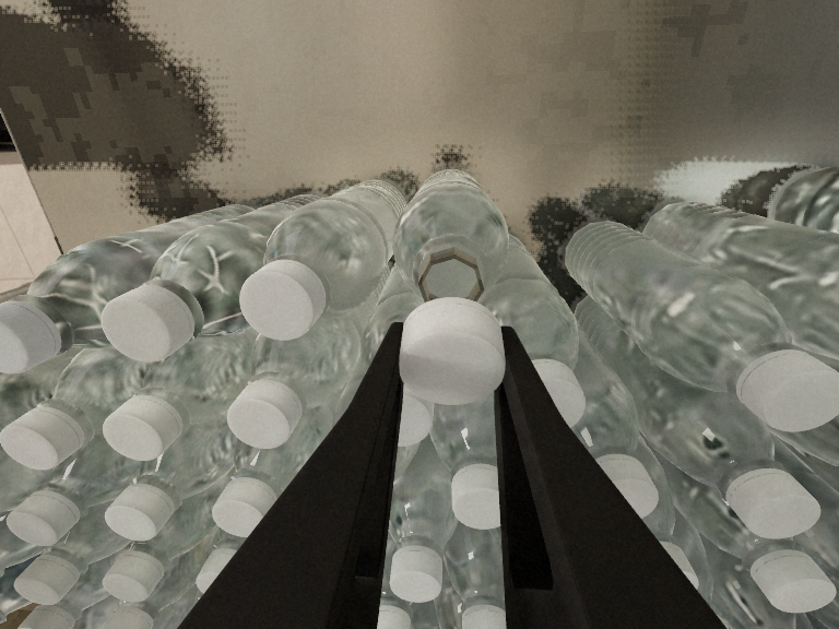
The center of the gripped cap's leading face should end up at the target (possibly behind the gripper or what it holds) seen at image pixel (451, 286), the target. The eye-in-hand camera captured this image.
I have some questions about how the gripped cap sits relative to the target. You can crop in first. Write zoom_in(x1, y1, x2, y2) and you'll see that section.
zoom_in(340, 230, 550, 440)
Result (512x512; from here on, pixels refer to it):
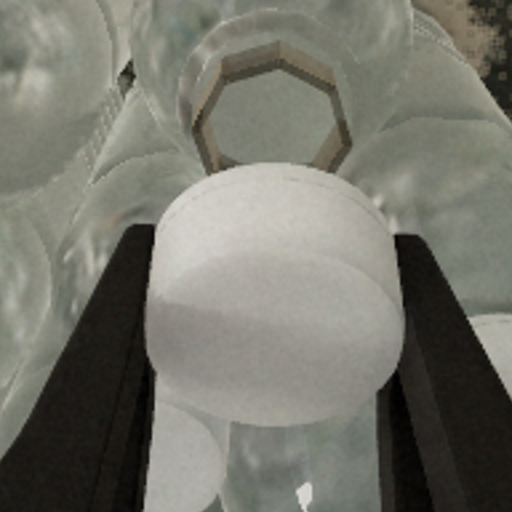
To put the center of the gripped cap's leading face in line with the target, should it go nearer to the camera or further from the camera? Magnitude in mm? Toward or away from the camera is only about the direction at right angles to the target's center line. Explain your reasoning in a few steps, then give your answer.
Leading end at [271, 258], target at [271, 137]
Gap along the axis ≈ 27.1 mm
Pushed straight on, it lands at [271, 171]
Its miss has a component of 34.1 px further from the camera
Scale that way ≈ 6.48 px/mm
Offset = 34.1 / 6.48 = 5.3 mm
Answer: 5.3 mm nearer
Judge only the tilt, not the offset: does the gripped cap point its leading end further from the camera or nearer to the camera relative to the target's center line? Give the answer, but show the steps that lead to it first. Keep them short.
Leading end at [271, 258]
10 mm back along its center line: [272, 318]
If it were straight, that would be at [272, 301]
The difference has a component of 19.2 px further from the camera
At about 7.94 px/mm, that's 19.2 / 7.94 = 2.4 mm
Its rear end leans asin(2.4 / 10) = 14° that way, so its leading end points nearer to the camera
Answer: nearer
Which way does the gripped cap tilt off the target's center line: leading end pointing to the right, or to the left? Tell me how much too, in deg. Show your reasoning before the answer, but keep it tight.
Leading end at [271, 258]
10 mm back along its center line: [272, 318]
If it were straight, that would be at [272, 301]
The difference has a component of 0.3 px to the left
At about 9.23 px/mm, that's 0.3 / 9.23 = 0.0 mm
Its rear end leans asin(0.0 / 10) = 0° that way
Answer: 0 deg
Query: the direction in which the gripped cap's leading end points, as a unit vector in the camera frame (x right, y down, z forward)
[0.06, -0.62, 0.78]
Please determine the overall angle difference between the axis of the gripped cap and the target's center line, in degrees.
14
